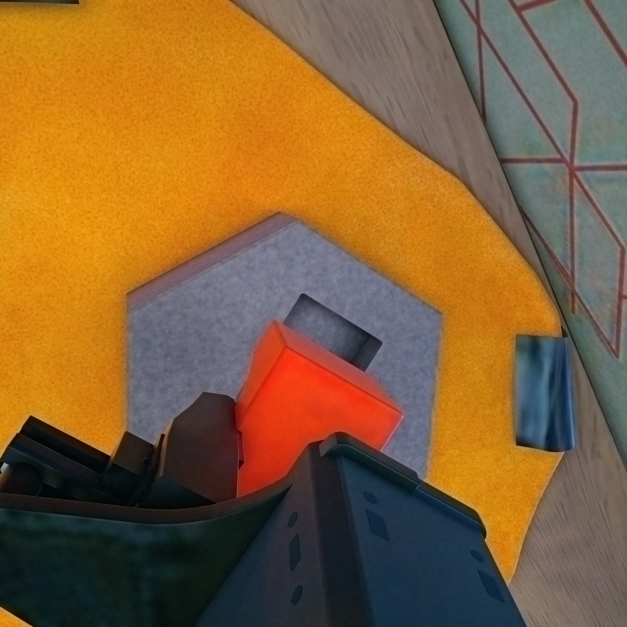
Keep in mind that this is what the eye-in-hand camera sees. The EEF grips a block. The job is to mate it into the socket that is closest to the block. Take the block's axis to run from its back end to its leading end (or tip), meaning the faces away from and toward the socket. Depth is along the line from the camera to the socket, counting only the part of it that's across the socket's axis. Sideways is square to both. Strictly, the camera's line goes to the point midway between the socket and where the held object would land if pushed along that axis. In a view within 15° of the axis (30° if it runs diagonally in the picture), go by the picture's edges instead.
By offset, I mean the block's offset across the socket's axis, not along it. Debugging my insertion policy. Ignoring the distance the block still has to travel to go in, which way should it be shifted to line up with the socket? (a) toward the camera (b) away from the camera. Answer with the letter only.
b

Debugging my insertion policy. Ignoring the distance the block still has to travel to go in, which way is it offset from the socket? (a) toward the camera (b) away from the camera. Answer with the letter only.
a

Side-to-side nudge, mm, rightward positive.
12.3 mm

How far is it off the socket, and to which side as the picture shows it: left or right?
12.3 mm to the left

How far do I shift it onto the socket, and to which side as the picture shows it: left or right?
12.3 mm to the right

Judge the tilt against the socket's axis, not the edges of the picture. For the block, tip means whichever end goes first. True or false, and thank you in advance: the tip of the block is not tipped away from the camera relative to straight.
False

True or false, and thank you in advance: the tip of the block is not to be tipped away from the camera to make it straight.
True

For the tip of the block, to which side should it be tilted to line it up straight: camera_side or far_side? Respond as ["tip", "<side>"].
["tip", "camera_side"]

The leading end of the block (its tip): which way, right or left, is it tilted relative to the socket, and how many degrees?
Right, 4°

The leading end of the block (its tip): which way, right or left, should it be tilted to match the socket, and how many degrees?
Left, 4°
